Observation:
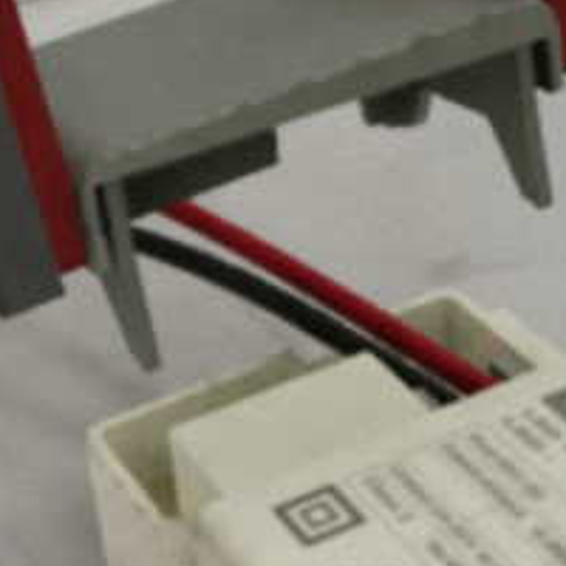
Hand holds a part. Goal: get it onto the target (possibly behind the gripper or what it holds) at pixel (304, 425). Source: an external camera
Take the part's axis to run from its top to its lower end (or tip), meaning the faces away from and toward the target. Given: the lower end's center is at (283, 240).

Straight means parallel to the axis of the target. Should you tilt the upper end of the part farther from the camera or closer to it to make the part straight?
closer
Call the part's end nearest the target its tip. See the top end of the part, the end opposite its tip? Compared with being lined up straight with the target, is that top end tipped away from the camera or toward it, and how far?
Away from the camera, 7 degrees.
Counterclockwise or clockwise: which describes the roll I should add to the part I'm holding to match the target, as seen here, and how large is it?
Clockwise, 2°.
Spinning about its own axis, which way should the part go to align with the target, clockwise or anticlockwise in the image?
It should go clockwise.
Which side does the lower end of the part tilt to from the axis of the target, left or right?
right
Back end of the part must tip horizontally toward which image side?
Right
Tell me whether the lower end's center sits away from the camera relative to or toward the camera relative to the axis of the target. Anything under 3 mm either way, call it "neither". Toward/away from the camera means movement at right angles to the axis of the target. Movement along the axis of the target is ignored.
neither
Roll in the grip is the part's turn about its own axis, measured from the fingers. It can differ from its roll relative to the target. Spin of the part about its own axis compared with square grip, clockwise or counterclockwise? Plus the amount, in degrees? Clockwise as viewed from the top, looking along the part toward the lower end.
counterclockwise, 1°
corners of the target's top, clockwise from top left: (162, 428), (368, 346), (450, 421), (233, 511)
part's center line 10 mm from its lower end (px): (263, 124)
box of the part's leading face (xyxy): [26, 129, 553, 374]
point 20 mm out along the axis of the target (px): (283, 223)
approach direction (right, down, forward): [0.15, 0.83, 0.54]
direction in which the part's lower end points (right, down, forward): [0.20, 0.88, 0.43]
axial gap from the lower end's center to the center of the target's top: 18.2 mm
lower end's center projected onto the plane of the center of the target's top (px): (302, 422)
